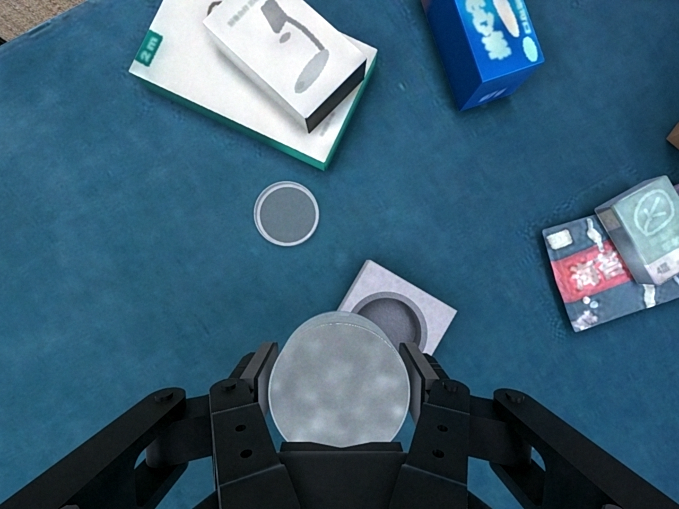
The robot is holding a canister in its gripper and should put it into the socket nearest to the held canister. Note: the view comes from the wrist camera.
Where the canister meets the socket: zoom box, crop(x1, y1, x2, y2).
crop(180, 170, 460, 450)
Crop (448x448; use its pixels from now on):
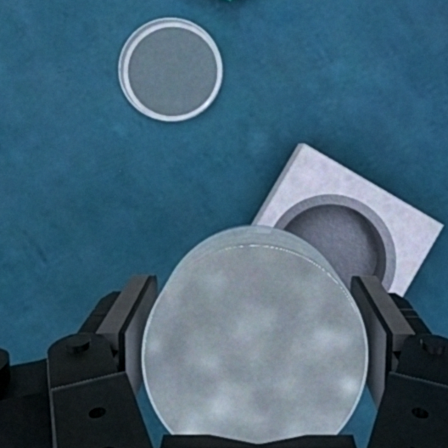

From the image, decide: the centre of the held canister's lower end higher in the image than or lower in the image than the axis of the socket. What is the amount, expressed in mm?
Higher, 6.4 mm

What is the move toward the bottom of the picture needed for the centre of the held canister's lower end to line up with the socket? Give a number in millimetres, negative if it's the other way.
6.4

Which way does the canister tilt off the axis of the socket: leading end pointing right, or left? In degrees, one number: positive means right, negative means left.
-1

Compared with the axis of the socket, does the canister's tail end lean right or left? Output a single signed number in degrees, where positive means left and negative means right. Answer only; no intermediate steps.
-1
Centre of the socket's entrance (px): (330, 260)
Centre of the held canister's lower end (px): (253, 314)
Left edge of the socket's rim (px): (274, 260)
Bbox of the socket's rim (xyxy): [274, 203, 386, 316]
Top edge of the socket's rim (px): (330, 203)
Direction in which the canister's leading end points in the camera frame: [-0.02, 0.02, 1.00]
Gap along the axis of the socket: 97.4 mm
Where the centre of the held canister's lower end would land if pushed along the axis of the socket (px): (254, 247)
